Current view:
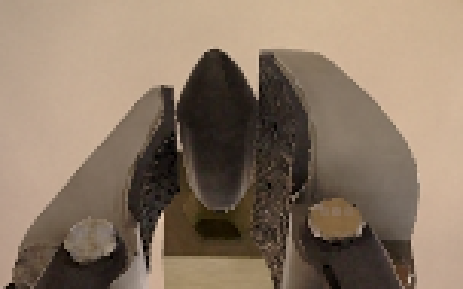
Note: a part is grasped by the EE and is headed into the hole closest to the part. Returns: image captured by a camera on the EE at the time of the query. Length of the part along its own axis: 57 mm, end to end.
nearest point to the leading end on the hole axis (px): (220, 203)
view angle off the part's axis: 34 deg
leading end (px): (220, 205)
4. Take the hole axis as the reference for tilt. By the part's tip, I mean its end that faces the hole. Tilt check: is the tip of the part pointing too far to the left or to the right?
right
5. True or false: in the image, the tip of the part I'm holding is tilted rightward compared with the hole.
True
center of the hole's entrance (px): (220, 207)
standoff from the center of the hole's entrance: 2.7 mm
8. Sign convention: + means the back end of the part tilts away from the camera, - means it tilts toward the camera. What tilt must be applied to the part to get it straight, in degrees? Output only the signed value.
-8
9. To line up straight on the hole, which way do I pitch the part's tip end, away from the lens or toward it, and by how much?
Away from the lens, 8°
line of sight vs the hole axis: 25 deg
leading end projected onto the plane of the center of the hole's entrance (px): (220, 209)
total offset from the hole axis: 0.5 mm
